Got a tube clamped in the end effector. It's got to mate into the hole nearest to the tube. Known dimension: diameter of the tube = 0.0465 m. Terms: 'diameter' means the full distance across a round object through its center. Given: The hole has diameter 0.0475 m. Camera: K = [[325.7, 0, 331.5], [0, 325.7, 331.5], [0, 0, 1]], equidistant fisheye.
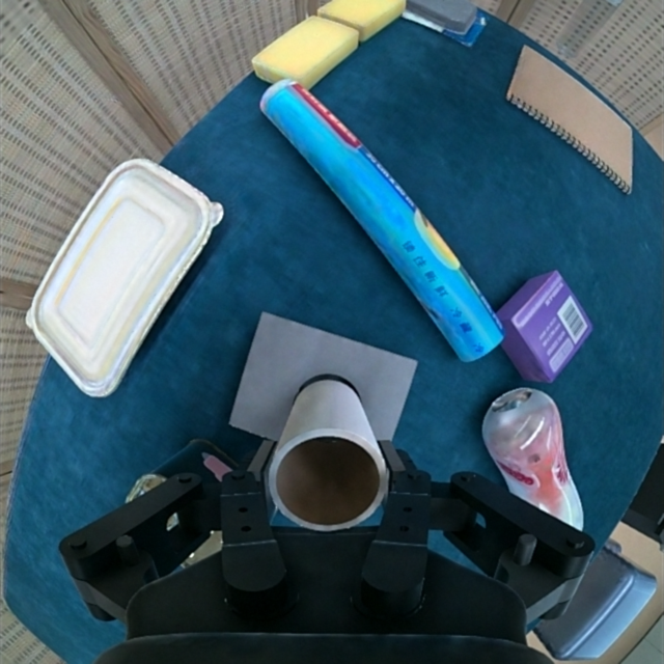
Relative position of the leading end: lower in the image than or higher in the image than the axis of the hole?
lower
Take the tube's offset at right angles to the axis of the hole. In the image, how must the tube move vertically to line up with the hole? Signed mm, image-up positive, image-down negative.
+3 mm
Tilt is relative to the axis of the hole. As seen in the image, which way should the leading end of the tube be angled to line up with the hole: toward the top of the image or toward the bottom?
bottom
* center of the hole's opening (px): (327, 408)
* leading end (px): (327, 414)
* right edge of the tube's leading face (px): (362, 414)
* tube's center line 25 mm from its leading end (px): (327, 426)
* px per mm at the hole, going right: 1.5
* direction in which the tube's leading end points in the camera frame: [-0.01, -0.03, 1.00]
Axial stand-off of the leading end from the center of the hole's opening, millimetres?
Hard to tell when looking along the axis: probably 0 to 23 mm. A side view would help.
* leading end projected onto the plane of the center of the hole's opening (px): (327, 413)
